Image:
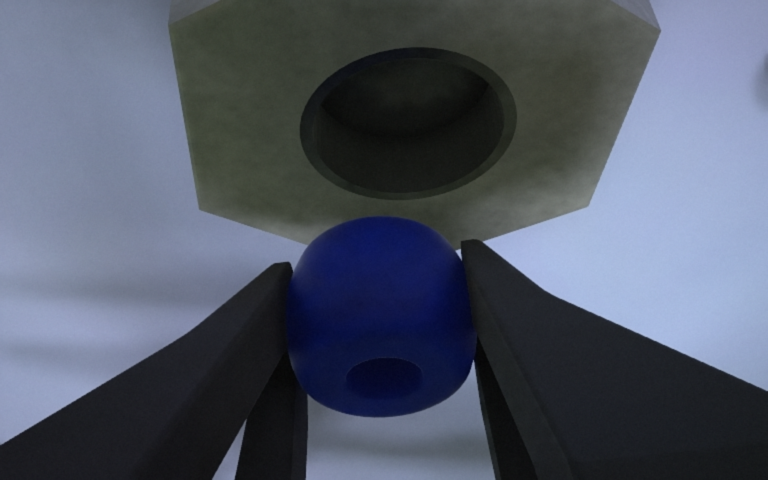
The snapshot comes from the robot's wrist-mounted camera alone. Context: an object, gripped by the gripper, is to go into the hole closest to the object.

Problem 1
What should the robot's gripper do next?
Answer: Swing the object's rear end 5 degrees away from the camera, pivoting on its leading end. Move the object 6.7 mm right and 12.5 mm towards the camera. Then guide it straight in.
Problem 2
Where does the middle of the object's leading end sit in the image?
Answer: [377, 263]
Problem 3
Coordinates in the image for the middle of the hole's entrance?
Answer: [408, 131]
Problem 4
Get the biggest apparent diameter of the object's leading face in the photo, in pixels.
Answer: 158
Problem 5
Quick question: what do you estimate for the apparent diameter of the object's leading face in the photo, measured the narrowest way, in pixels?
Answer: 100
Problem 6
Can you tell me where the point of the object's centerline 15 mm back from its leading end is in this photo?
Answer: [382, 343]
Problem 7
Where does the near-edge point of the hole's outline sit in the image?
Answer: [403, 58]
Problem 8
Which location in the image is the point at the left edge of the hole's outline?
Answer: [313, 140]
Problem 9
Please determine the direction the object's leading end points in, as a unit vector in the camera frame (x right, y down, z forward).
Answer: [-0.05, -0.75, 0.65]
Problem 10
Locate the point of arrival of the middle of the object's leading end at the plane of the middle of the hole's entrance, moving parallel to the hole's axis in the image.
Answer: [372, 186]
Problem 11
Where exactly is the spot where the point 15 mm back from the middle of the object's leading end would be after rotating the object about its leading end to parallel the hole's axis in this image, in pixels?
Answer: [384, 347]
